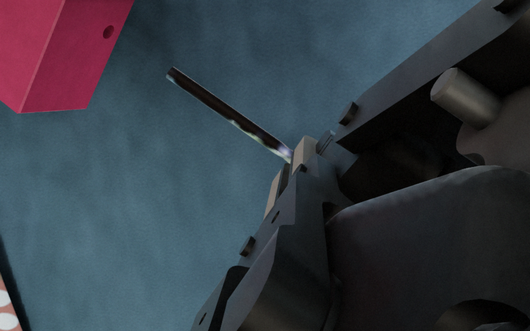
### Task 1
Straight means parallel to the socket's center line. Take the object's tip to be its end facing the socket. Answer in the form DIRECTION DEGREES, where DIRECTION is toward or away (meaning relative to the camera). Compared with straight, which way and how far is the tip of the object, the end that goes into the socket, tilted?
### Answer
toward 11
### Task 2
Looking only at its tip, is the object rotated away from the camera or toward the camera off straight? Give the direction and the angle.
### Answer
Toward the camera, 11°
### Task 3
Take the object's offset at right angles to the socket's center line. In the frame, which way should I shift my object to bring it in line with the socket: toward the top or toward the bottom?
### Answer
bottom
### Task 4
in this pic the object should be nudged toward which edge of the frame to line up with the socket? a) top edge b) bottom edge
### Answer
b
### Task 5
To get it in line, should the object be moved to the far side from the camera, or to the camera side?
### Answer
To the far side from the camera, 3.3 mm.
